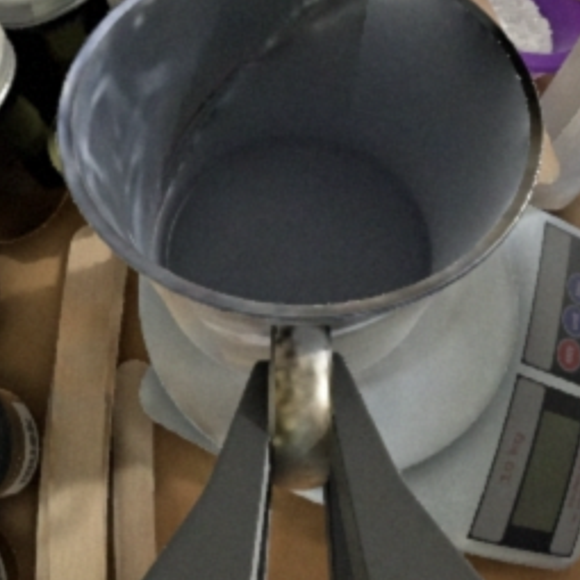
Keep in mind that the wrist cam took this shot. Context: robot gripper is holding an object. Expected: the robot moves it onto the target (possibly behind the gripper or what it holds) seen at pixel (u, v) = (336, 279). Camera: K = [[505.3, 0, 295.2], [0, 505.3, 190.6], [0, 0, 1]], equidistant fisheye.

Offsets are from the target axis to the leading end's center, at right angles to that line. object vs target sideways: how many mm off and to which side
17 mm, left
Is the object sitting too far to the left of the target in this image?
Yes
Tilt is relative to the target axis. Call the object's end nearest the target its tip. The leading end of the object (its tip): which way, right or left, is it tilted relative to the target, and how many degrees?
Right, 2°
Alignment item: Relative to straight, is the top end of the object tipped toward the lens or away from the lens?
The top end is tipped 2° away from the lens.
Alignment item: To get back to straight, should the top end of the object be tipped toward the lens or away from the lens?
The top end should be tipped 2° toward the lens.
